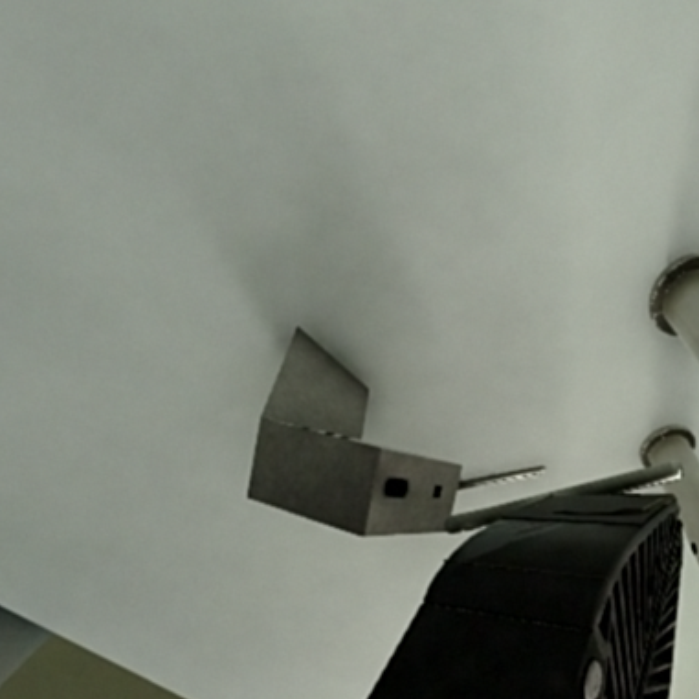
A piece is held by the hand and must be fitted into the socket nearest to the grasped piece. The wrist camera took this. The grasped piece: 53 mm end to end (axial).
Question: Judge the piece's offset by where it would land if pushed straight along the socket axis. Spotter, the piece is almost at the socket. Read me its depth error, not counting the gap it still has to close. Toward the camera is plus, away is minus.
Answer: +1.5 mm
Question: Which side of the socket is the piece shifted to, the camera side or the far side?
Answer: The camera side, 1.5 mm.
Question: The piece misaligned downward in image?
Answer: Yes
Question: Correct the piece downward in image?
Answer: No
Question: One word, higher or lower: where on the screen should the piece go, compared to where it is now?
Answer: higher
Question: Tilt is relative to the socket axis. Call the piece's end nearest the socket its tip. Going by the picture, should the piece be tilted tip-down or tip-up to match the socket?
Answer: tip-up
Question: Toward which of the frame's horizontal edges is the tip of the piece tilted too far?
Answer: Toward the bottom edge
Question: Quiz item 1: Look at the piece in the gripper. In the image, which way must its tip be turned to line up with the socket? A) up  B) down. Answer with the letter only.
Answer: A
